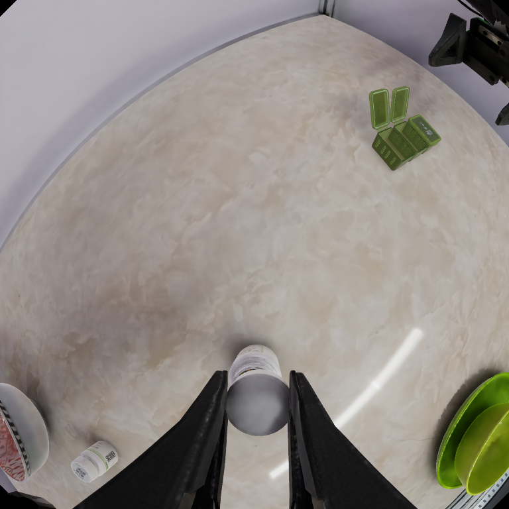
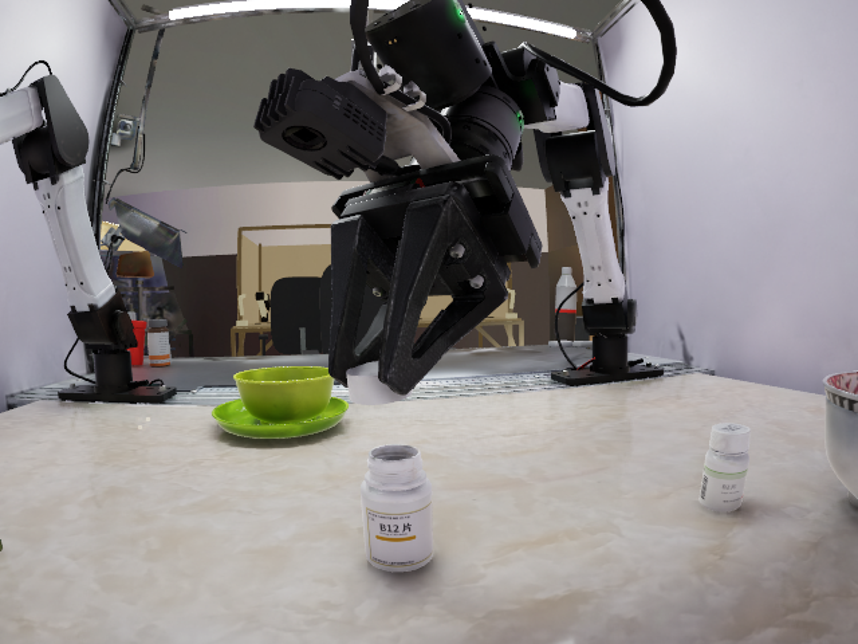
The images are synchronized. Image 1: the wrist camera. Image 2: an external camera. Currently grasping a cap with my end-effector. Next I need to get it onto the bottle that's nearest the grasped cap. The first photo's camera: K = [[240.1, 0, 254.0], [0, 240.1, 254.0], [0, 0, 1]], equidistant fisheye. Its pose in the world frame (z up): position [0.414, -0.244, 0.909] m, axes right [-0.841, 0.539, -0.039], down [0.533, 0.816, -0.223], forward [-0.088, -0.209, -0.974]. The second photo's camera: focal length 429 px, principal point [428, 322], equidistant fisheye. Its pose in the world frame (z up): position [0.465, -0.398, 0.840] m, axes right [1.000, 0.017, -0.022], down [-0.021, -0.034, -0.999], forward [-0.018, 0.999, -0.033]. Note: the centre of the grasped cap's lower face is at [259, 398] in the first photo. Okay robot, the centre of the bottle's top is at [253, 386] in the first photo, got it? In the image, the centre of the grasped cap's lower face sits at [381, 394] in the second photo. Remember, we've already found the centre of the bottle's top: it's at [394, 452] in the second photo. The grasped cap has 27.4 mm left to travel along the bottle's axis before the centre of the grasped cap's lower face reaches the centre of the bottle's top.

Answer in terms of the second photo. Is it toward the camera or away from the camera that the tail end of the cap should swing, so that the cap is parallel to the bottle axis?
Away
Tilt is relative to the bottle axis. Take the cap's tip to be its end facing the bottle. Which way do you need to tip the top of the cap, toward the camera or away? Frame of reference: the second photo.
away
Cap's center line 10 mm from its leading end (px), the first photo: [259, 404]
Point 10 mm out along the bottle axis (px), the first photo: [252, 392]
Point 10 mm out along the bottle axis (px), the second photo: [393, 431]
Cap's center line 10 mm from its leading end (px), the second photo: [378, 373]
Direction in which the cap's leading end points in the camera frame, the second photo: [0.10, 0.99, 0.13]
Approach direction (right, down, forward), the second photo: [0.02, 1.00, 0.03]
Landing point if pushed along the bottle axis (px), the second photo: [383, 452]
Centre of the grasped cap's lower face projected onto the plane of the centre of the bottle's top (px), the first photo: [260, 381]
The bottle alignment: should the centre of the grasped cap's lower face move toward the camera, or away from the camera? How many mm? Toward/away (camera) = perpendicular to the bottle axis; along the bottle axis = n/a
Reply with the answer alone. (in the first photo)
Away, 3.5 mm
